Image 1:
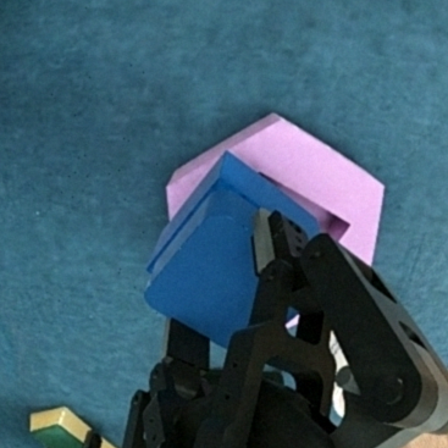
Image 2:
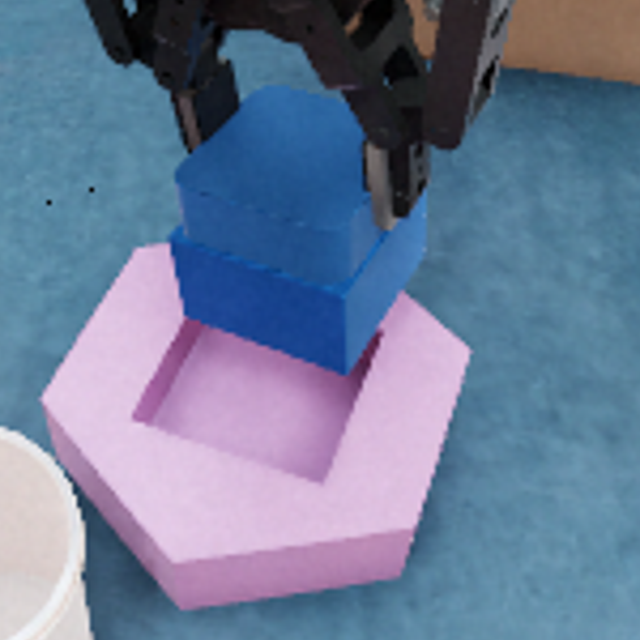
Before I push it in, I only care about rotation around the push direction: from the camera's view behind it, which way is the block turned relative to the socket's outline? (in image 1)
Clockwise
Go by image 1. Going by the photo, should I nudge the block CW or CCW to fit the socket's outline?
Nudge it 8° CCW.
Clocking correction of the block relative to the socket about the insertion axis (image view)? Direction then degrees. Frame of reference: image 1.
CCW 8 deg
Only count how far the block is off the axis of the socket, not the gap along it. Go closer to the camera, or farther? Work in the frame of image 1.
Farther.
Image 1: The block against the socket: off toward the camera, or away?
toward the camera
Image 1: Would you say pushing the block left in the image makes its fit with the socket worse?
Yes
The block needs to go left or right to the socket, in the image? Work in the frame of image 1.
Right
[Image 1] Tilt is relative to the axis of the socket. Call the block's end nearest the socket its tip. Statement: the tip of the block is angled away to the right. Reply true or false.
true
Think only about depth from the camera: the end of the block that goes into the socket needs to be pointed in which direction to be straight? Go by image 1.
Away from the camera
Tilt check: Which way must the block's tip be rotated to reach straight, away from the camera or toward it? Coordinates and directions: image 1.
The tip must be rotated 5° away from the camera.
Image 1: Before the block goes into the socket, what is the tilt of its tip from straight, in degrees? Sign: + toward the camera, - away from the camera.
+5°
